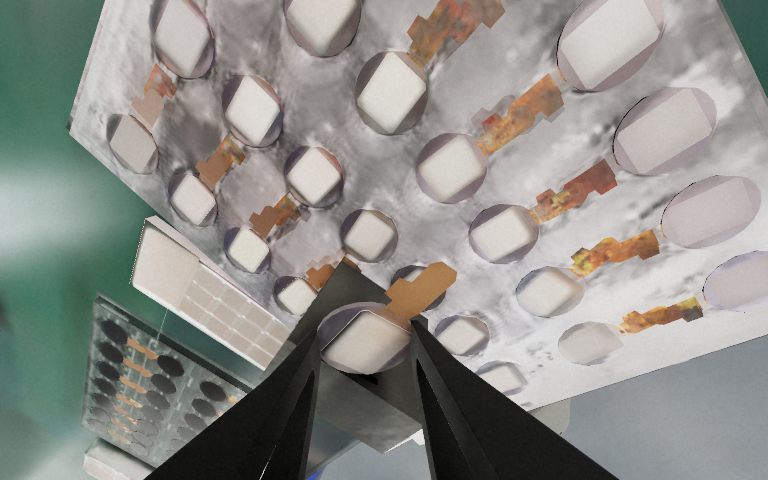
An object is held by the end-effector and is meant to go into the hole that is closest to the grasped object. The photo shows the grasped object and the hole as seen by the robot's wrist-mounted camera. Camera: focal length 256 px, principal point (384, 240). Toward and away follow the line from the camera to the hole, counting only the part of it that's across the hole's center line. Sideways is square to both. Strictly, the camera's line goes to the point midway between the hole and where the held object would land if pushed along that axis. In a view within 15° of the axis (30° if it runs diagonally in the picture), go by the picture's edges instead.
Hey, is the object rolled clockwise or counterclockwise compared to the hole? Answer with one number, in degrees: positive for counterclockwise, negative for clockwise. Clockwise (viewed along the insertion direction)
14.2
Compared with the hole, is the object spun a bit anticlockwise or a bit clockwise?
anticlockwise
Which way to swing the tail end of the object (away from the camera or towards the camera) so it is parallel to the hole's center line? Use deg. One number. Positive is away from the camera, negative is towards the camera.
-3.5
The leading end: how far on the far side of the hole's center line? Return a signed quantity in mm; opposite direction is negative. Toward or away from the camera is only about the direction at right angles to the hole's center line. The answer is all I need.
-12
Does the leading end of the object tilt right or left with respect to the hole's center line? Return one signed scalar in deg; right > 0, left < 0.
-1.5
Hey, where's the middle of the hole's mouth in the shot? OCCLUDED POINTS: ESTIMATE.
(343, 361)
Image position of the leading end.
(339, 367)
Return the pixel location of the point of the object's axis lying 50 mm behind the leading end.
(409, 299)
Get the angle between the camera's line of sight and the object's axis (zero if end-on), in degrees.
42.3°
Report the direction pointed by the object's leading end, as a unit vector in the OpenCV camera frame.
[-0.60, 0.71, 0.38]
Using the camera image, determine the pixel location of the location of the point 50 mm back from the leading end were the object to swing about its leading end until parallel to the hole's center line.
(404, 299)
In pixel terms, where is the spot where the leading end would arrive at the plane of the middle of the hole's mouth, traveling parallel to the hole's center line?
(329, 377)
